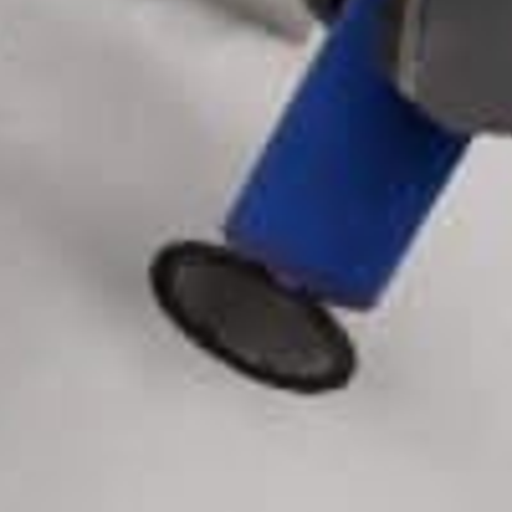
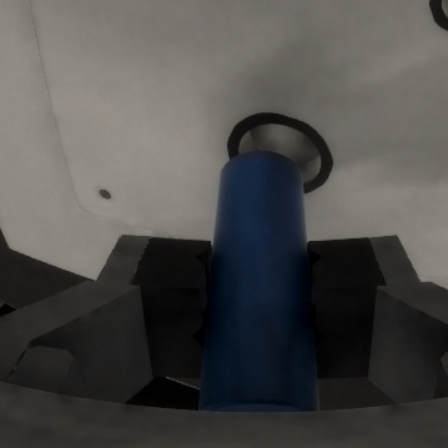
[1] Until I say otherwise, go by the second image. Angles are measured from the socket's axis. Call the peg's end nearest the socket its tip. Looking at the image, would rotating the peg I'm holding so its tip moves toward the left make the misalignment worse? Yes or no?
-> Yes

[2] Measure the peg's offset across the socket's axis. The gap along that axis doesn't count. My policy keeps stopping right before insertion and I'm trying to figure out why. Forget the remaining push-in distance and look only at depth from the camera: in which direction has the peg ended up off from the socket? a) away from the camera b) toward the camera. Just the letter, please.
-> a

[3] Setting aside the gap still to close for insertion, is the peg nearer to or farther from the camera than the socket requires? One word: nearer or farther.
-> farther

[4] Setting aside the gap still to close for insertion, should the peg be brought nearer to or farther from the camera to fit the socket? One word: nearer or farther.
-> nearer

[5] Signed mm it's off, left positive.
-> 2 mm

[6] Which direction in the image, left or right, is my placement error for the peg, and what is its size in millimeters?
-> Left, 2 mm
